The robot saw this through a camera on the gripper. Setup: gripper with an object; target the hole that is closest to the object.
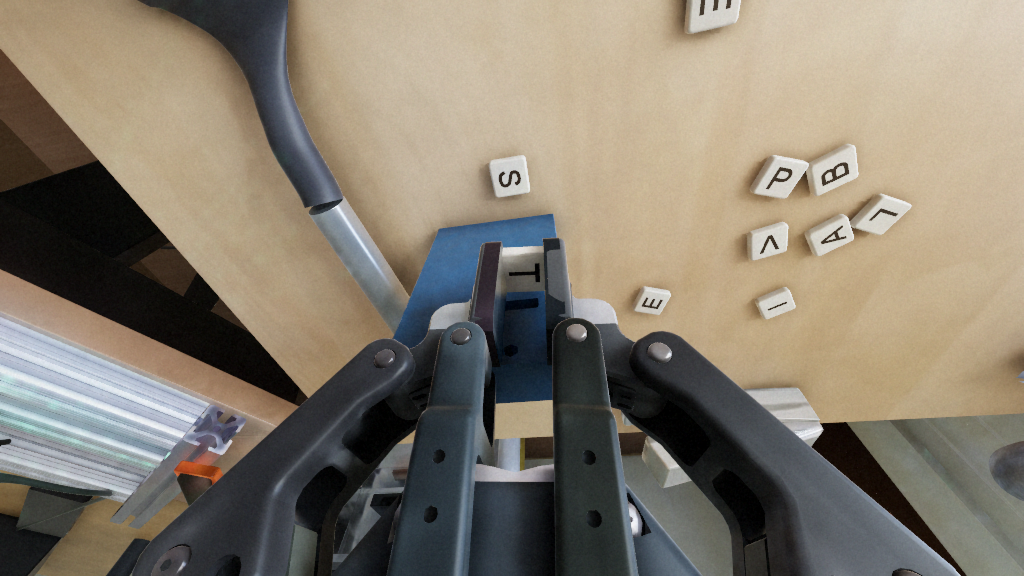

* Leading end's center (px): (525, 289)
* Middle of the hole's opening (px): (512, 305)
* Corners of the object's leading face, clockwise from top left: (502, 286), (549, 284), (550, 291), (501, 293)
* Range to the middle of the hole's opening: 13.4 cm
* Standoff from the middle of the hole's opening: 4.5 mm
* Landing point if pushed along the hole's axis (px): (527, 297)

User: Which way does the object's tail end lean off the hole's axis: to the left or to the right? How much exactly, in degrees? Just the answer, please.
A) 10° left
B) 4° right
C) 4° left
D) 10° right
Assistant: B

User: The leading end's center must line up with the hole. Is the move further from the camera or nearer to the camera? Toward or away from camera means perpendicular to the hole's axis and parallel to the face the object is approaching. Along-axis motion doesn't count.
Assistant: Nearer

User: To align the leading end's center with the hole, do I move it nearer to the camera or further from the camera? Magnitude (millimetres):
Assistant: 2.8 mm nearer

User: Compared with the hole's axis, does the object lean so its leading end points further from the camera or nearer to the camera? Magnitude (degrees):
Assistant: 6° further

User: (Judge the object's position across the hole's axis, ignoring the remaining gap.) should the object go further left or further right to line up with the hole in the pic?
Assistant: further left

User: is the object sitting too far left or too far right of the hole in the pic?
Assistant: too far right
